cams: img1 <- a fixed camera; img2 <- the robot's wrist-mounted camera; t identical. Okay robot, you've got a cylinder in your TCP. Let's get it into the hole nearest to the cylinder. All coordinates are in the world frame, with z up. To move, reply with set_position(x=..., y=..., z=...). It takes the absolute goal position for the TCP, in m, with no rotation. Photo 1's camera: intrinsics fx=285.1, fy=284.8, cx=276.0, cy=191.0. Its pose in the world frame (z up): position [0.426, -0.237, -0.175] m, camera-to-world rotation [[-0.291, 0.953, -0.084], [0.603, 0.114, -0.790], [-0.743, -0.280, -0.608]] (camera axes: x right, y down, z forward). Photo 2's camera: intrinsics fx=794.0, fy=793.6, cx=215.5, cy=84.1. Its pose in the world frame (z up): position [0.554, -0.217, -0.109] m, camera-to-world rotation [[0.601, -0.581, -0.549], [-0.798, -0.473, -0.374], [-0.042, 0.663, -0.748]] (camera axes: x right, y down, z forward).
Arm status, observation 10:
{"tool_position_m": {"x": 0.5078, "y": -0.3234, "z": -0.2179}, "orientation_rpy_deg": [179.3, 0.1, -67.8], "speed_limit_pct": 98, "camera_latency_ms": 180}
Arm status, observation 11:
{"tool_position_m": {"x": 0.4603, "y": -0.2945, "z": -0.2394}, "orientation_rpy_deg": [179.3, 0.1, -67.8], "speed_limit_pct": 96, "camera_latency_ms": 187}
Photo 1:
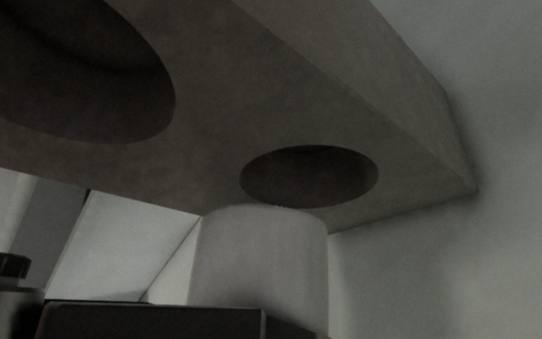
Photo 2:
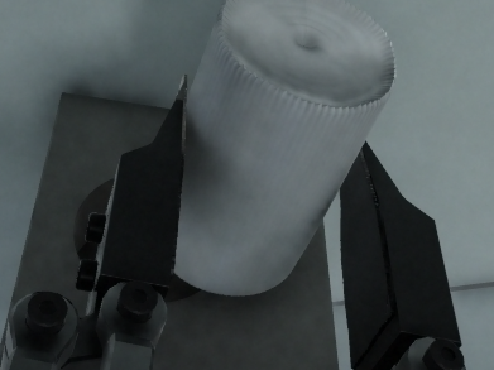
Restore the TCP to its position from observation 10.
set_position(x=0.5078, y=-0.3234, z=-0.2179)

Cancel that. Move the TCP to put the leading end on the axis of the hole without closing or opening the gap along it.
set_position(x=0.4531, y=-0.2798, z=-0.2415)
